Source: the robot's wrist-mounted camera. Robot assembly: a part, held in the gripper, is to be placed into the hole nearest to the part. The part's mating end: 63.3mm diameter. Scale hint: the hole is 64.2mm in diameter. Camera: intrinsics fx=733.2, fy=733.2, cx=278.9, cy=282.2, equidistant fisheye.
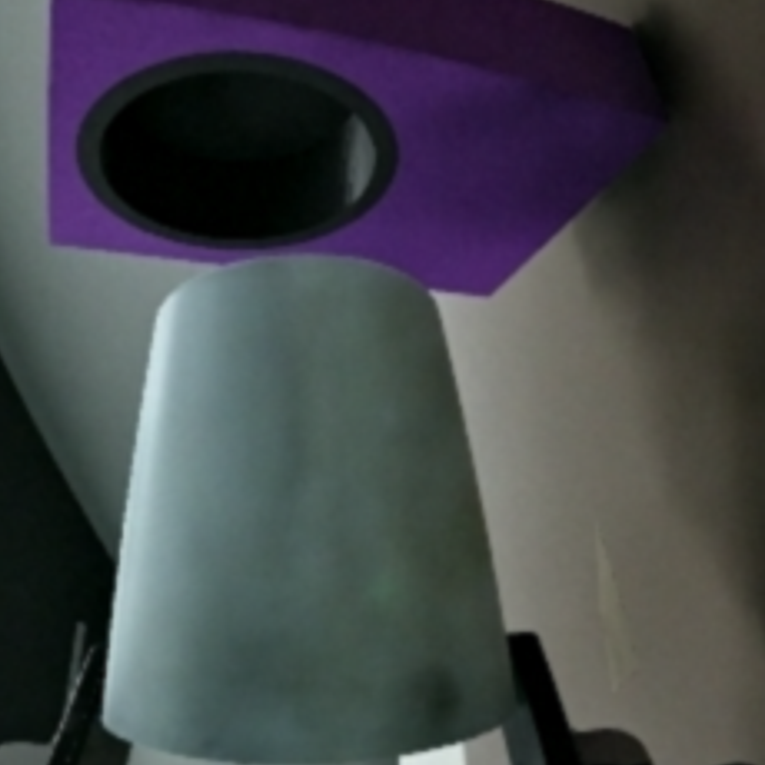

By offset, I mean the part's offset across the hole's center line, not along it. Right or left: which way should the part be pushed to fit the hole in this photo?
It should be pushed to the left.

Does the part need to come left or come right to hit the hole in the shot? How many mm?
Left, 14 mm

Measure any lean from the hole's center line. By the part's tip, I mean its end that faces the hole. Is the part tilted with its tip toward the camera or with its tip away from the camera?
It's tilted 5.1° with its tip toward the camera.

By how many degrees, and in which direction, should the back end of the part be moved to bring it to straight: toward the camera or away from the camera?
5.1°, toward the camera

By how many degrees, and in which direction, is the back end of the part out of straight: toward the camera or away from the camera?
5.1°, away from the camera
